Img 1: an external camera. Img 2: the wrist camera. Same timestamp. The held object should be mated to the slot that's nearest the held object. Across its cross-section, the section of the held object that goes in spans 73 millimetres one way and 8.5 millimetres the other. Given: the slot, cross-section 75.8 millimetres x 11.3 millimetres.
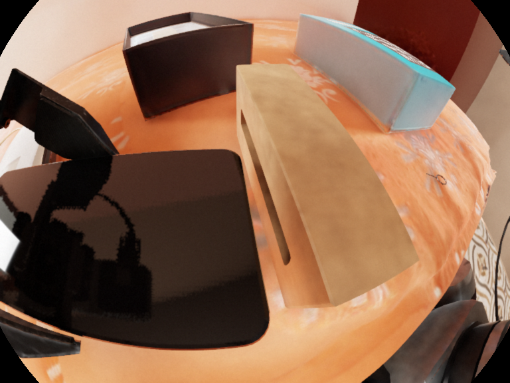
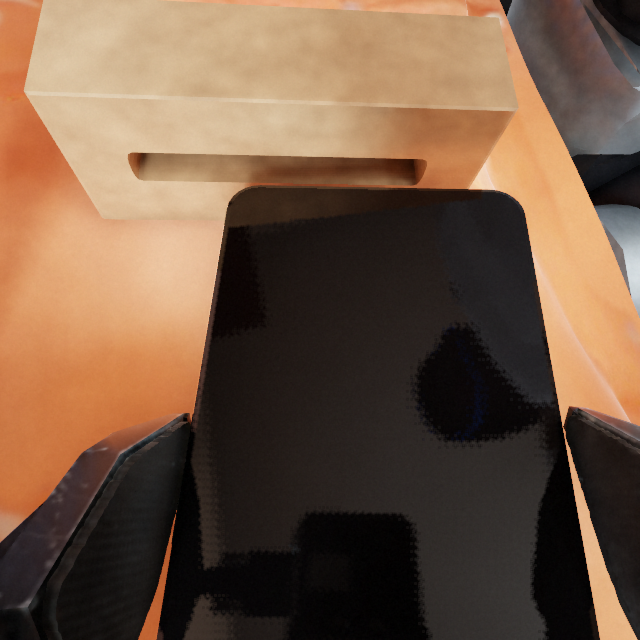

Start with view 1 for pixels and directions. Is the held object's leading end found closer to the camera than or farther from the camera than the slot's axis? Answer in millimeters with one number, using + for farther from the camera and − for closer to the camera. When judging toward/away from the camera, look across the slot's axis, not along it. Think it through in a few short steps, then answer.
View 1: leading end at [252, 226], slot at [258, 170]
View 2: leading end at [373, 195], slot at [281, 170]
Let g be the gap along the axis, d the offset away from view 1's camera, and s the offset downward in view 1
s ≈ 19.3 mm
In view 1 it looks 4.8 mm out along the axis: 0.98 g + 0.2 d - 0.03 s = 4.8
In view 2 it looks 23.3 mm across the axis (right is positive): -0.52 d + 0.85 s = 23.3
Solving: g = 8.2 mm, d = -13.3 mm
So: -13.3
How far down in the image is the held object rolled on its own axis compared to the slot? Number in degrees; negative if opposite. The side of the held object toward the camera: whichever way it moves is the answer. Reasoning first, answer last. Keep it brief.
Across its leading end, its midline runs from [240, 159] to [272, 329]
Matched to the slot, that would run from [241, 153] to [269, 329]
So it's rolled about 6° up in the image
So: -6
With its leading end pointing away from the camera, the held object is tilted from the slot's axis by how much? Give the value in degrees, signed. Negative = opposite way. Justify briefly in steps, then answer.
Leading end at [252, 226]
50 mm back along its center line: [109, 231]
If it were straight, that would be at [115, 248]
The difference has a component of 2.9 px closer to the camera
At about 1.45 px/mm, that's 2.9 / 1.45 = 2.0 mm
Its tail end leans asin(2.0 / 50) = 2° that way, so its leading end points farther from the camera
So: +2
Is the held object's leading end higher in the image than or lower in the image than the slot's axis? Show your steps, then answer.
Leading end at [252, 226], slot at [258, 170]
Gap along the axis ≈ 8.1 mm
Pushed straight in, it lands at [276, 221]
Its miss has a component of 52.9 px down in the image
Scale that way ≈ 2.74 px/mm
Offset = 52.9 / 2.74 = 19.3 mm
So: Lower
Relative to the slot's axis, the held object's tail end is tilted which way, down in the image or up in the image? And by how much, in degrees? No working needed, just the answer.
Up, 7°
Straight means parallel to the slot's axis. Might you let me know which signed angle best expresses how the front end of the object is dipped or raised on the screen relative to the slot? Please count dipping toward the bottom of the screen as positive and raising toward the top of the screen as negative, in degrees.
+7°
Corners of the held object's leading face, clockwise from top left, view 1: [241, 151], [275, 329], [269, 329], [240, 166]
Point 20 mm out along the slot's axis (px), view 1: [209, 179]
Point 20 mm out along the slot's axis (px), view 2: [282, 238]
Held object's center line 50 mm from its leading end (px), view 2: [373, 381]
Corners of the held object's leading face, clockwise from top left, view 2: [241, 181], [509, 186], [499, 208], [246, 202]
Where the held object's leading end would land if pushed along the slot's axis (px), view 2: [370, 168]
